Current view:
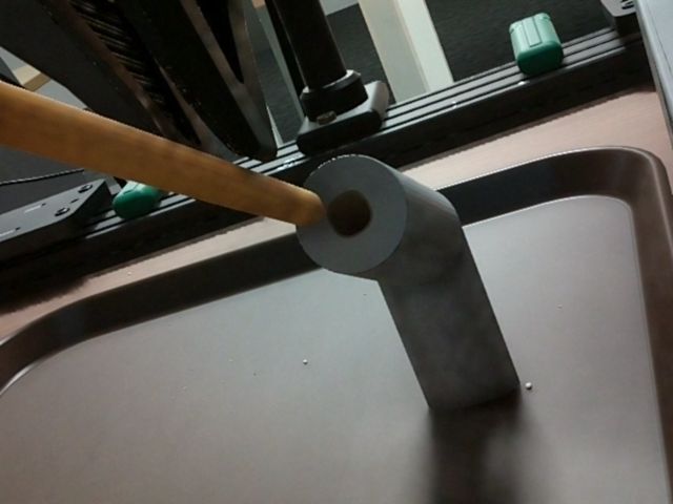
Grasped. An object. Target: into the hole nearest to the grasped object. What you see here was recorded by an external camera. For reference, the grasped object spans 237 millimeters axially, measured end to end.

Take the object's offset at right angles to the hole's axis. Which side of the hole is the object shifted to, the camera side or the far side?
The far side, 5 mm.
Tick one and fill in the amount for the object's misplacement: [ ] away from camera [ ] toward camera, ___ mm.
Away from camera, 5 mm
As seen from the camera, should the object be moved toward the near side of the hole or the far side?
near
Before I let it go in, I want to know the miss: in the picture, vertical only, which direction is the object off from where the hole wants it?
Down
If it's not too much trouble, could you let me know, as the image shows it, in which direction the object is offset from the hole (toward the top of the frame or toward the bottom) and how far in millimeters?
Toward the bottom of the frame, 2 mm
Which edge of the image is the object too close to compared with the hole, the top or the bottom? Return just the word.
bottom
